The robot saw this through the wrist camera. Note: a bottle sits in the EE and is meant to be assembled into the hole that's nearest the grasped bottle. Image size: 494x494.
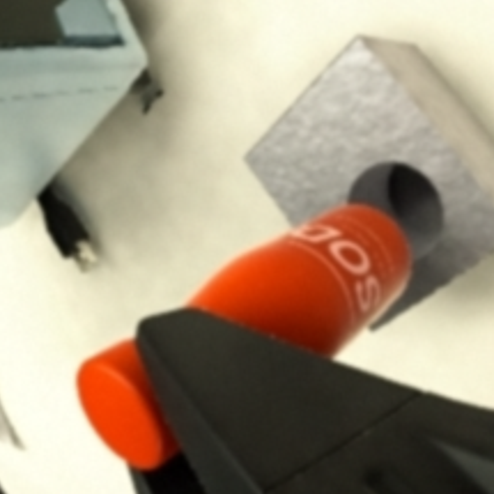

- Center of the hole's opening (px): (393, 213)
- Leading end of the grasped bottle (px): (363, 255)
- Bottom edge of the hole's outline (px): (390, 262)

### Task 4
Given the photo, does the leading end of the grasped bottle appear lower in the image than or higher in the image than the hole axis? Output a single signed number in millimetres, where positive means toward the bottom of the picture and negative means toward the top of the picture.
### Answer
6.4

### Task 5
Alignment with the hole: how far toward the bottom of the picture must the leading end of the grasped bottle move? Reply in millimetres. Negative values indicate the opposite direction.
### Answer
-6.4
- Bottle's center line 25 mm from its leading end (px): (314, 291)
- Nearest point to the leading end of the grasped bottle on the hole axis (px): (364, 232)
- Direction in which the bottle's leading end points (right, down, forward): [0.53, -0.20, 0.82]
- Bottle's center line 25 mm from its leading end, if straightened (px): (314, 290)
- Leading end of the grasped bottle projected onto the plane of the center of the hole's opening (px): (392, 234)
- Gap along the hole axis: 20.3 mm
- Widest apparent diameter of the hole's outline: 104 px
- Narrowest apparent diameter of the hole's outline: 93 px
